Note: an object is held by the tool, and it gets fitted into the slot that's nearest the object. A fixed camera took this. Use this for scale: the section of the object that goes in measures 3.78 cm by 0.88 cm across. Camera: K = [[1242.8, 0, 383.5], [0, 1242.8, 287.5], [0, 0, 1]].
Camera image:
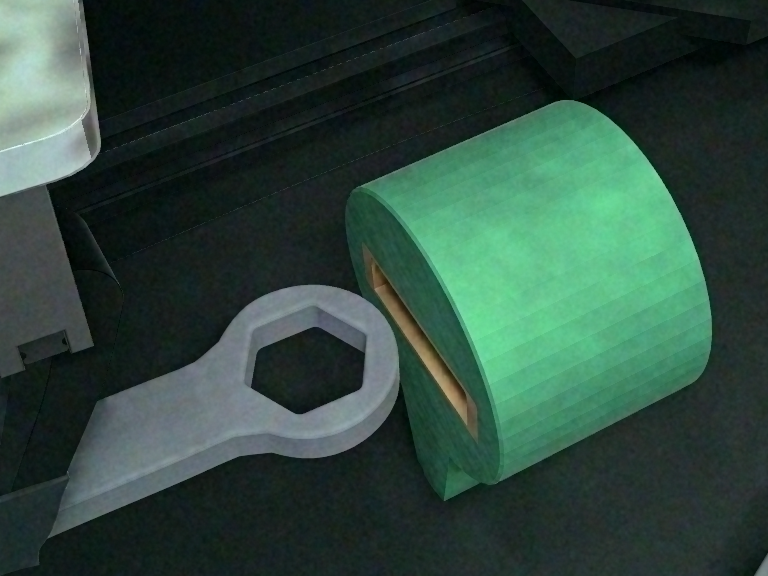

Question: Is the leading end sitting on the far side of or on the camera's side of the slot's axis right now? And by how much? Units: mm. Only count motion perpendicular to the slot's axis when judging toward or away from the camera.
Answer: Far side, 3.0 mm
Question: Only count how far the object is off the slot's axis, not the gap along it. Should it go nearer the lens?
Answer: Yes
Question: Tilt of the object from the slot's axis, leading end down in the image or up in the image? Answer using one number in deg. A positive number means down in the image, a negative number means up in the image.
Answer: 2
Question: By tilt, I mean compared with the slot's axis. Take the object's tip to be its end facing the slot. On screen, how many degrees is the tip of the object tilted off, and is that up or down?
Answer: 2°, down
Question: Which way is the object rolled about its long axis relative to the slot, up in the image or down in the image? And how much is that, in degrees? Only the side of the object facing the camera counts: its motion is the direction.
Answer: Down, 1 deg
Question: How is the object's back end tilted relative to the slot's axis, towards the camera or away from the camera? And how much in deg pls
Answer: 0 deg
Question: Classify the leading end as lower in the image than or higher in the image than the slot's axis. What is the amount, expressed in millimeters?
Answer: Higher, 3.7 mm
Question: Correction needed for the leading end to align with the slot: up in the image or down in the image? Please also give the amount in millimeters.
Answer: Down, 3.7 mm
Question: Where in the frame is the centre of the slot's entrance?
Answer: (417, 338)
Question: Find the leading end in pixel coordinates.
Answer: (388, 332)
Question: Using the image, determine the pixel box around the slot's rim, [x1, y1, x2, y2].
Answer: [370, 255, 467, 426]
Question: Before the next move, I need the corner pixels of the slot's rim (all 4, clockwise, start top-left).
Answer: (370, 255), (466, 394), (467, 426), (374, 289)
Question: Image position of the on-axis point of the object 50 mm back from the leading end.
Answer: (165, 428)
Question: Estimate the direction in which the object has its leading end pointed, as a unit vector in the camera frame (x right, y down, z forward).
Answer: [0.89, -0.38, 0.25]
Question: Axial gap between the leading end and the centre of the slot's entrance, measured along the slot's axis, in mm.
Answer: 4.3 mm
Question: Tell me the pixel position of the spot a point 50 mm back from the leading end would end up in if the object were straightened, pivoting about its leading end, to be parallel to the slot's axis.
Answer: (168, 434)
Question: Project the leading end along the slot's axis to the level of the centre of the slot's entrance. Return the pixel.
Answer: (406, 323)
